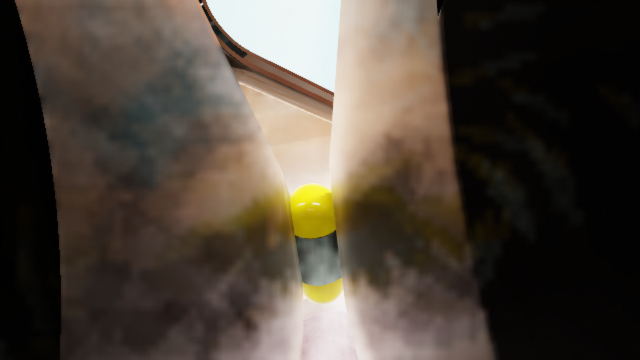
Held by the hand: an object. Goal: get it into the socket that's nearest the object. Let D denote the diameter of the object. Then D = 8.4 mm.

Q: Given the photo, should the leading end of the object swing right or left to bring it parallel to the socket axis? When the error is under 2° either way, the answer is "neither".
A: neither
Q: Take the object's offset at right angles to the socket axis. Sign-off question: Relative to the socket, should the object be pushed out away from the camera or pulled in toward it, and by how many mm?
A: In toward the camera, 3.3 mm
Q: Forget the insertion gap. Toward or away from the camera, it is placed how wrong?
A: Too far away from the camera
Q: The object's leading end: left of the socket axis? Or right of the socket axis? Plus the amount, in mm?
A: left, 0.3 mm
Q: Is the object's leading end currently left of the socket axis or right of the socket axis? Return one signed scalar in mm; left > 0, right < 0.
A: 0.3
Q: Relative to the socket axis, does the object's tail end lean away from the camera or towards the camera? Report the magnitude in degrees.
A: away, 0.6°
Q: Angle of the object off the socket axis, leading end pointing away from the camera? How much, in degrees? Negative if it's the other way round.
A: -0.6
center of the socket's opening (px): (331, 338)
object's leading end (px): (324, 298)
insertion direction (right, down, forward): [0.10, 0.86, 0.50]
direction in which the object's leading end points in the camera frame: [0.11, 0.86, 0.49]
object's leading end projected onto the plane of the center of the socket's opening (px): (327, 324)
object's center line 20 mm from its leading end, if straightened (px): (312, 197)
